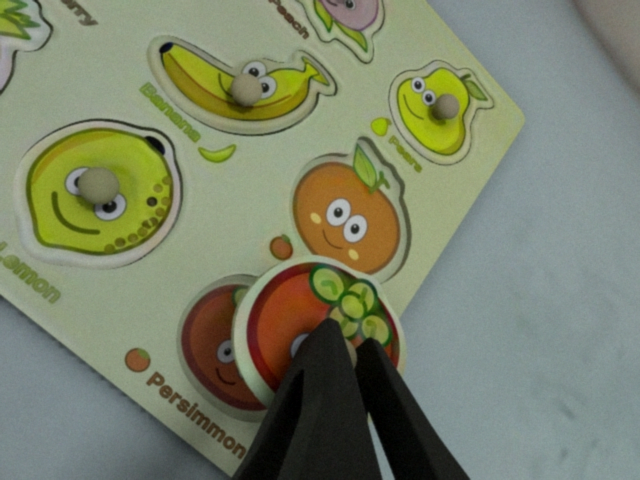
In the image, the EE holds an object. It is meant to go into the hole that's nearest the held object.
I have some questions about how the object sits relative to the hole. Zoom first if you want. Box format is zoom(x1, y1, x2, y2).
zoom(90, 100, 470, 480)
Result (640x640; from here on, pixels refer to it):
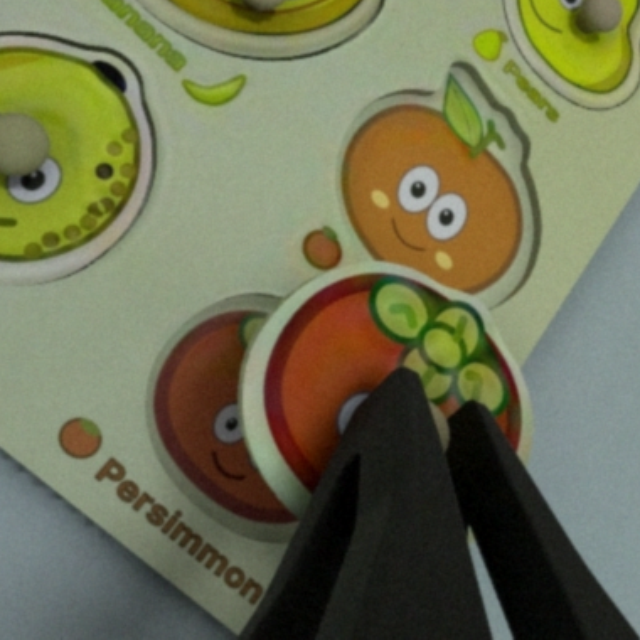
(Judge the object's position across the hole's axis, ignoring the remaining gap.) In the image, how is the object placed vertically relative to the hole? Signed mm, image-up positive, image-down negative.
+1.7 mm
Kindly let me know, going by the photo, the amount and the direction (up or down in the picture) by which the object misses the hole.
Up, 1.7 mm
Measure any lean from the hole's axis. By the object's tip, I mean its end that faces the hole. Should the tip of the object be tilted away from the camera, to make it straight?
No
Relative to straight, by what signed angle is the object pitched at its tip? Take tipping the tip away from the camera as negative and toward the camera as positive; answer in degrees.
-3°
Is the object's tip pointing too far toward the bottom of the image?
No
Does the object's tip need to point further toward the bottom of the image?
Yes
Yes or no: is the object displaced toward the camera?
No
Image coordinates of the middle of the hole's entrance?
(274, 416)
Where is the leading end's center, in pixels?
(389, 407)
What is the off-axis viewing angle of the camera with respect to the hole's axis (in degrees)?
17°
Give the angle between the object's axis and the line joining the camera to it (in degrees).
23°
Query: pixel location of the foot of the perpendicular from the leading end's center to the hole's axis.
(343, 417)
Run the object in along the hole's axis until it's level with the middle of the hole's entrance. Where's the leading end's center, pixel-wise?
(312, 408)
